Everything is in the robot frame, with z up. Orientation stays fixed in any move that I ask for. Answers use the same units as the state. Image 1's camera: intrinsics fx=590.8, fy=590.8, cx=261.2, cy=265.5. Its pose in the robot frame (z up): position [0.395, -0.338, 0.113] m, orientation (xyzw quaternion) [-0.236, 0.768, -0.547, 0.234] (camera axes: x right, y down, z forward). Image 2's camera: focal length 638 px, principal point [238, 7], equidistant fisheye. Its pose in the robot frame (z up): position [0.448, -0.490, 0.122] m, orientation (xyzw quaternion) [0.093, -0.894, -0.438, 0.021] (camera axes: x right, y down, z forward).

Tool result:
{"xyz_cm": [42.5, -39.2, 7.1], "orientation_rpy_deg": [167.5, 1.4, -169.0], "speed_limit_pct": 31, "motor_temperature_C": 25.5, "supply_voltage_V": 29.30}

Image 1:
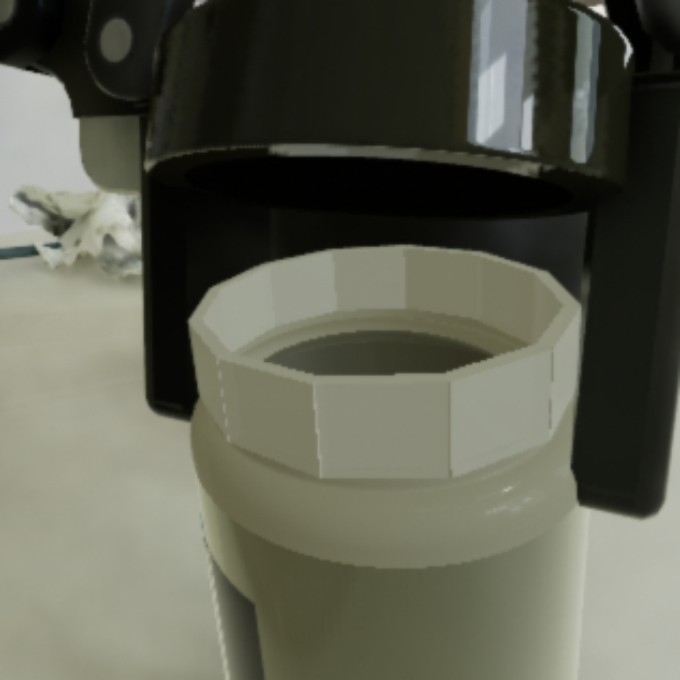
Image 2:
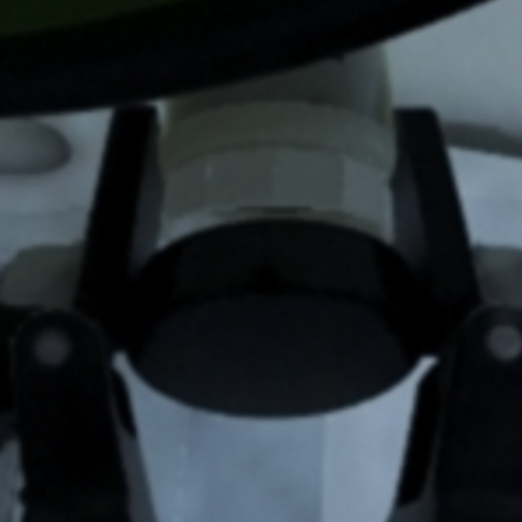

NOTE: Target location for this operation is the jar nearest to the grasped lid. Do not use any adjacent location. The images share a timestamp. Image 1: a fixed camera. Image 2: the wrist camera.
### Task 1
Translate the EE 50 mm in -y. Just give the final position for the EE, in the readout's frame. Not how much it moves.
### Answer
[42.5, -44.2, 7.1]
